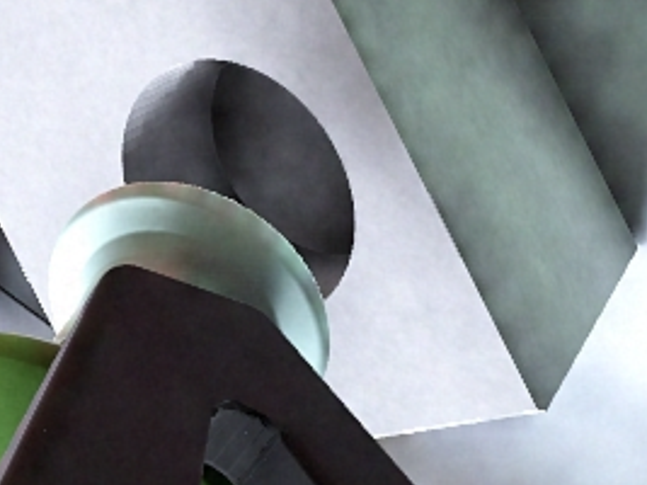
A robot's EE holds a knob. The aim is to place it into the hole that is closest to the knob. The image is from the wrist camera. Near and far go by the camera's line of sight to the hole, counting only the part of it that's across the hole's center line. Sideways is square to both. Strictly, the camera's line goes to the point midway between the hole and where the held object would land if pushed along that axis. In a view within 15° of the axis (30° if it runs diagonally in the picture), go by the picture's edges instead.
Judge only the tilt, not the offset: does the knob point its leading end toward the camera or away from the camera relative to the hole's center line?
Away

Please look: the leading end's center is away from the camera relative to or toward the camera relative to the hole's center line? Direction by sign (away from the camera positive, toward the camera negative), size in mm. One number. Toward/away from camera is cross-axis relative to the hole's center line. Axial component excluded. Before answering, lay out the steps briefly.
Leading end at (187,310), hole at (229,194)
Gap along the axis ≈ 16.2 mm
Pushed straight in, it lands at (269,247)
Its miss has a component of 2.5 px toward the camera
Scale that way ≈ 6.32 px/mm
Offset = 2.5 / 6.32 = 0.4 mm
Answer: -0.4

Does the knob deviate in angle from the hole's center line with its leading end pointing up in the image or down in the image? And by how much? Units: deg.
13° up
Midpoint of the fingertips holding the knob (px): (76,440)
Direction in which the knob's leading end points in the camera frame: [0.34, -0.40, 0.85]
